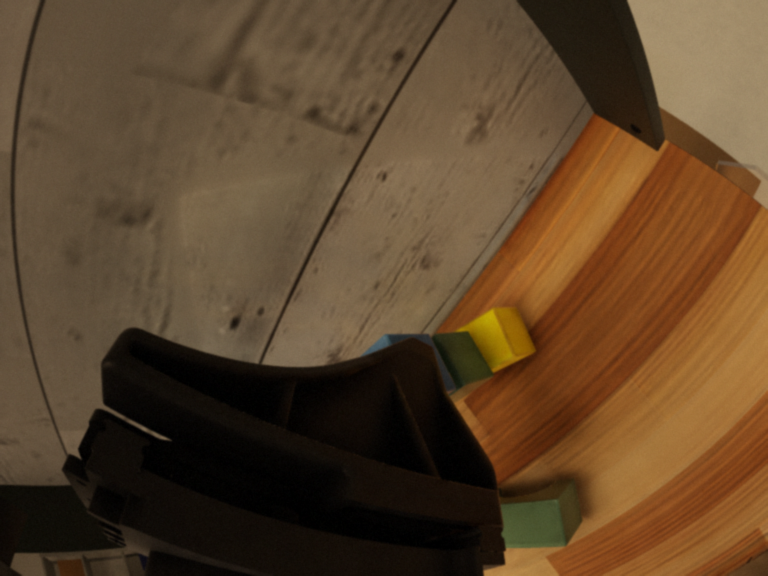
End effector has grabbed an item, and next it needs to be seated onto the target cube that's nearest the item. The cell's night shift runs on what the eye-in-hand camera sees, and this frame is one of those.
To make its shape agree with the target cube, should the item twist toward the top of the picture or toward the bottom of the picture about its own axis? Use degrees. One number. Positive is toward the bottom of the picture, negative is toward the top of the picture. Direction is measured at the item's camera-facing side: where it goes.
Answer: -2

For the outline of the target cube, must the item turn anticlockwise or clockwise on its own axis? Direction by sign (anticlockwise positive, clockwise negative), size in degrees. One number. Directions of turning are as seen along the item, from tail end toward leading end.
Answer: +2

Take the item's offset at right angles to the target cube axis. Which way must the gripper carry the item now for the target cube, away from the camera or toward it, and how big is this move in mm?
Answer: Away from the camera, 1.6 mm.

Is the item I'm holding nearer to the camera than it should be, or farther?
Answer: It's nearer than it should be.

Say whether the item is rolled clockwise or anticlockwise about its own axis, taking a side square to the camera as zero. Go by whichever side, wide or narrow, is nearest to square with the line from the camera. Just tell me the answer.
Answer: anticlockwise

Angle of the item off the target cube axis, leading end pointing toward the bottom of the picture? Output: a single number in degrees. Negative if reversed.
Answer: +2

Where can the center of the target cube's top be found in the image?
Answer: [430, 373]

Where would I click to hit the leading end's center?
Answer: [422, 375]

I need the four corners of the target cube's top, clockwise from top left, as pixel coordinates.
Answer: [399, 363], [435, 332], [465, 384], [424, 413]

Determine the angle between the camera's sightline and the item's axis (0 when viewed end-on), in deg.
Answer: 40

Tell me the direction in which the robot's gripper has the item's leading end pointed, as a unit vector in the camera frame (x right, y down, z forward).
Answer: [0.71, 0.09, 0.70]

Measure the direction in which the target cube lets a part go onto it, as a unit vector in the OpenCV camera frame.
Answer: [0.72, 0.05, 0.69]

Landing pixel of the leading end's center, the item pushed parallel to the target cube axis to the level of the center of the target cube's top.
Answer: [432, 373]

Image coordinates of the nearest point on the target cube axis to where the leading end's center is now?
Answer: [419, 375]

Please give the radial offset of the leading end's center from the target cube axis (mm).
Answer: 1.6
